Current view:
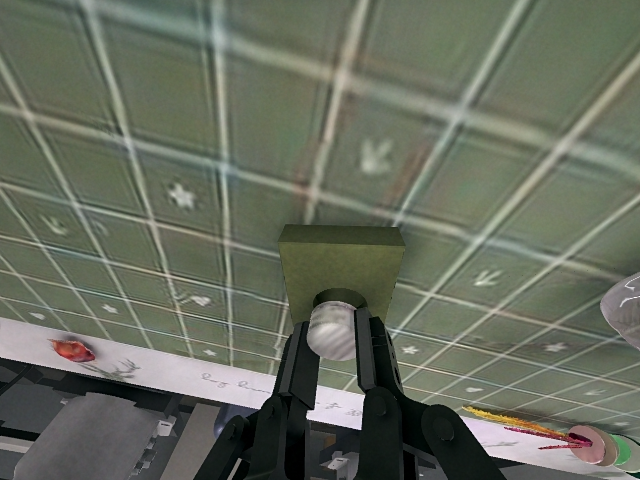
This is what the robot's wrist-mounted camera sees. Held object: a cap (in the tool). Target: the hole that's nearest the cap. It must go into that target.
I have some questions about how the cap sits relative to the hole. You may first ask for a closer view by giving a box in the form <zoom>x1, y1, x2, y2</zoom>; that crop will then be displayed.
<zoom>270, 260, 390, 380</zoom>
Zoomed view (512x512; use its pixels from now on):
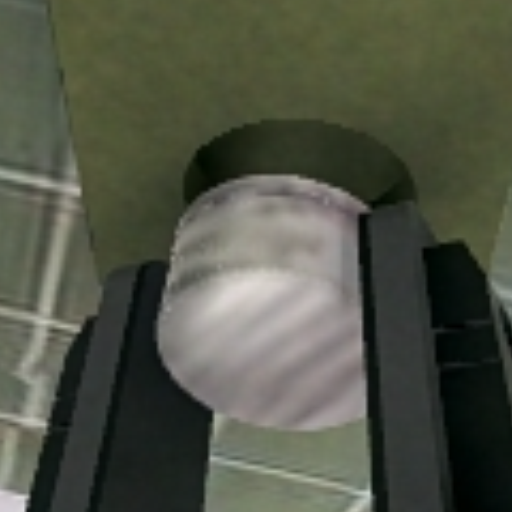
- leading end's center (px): (285, 255)
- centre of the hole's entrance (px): (297, 198)
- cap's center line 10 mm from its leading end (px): (279, 317)
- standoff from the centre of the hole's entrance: 10 mm
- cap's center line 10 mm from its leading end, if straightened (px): (282, 323)
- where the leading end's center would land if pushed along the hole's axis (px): (286, 197)
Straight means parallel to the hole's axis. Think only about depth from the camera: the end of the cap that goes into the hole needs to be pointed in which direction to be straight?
Toward the camera
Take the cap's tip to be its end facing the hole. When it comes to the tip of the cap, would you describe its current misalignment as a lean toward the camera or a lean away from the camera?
Away
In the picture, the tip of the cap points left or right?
right
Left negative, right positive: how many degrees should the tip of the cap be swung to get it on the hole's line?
-3°
